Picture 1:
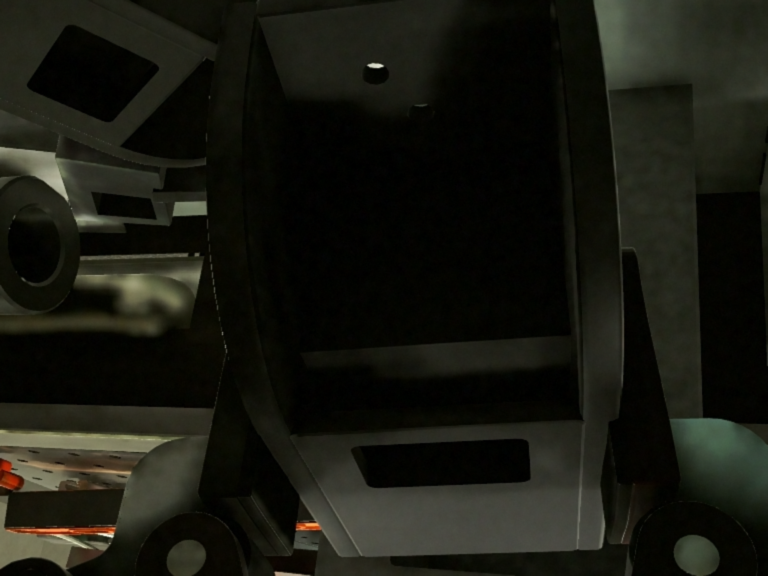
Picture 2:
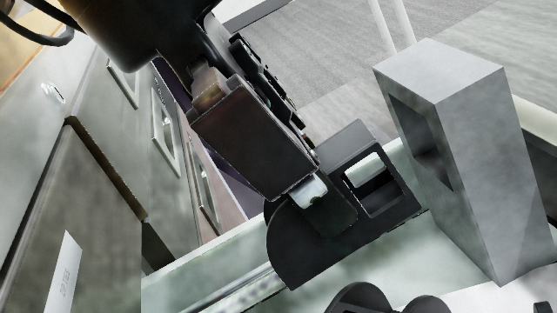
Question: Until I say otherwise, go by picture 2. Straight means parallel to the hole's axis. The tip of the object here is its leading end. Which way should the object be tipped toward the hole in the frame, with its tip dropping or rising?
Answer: dropping

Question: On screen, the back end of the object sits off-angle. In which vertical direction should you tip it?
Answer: Up

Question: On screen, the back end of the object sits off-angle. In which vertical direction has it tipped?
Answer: Down

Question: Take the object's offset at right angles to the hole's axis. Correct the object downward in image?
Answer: No

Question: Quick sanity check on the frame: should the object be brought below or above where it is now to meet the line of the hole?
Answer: Above

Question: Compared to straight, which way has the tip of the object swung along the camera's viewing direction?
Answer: Toward the camera

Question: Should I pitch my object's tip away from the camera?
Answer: Yes.

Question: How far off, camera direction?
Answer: 6.1 mm too close to the camera.
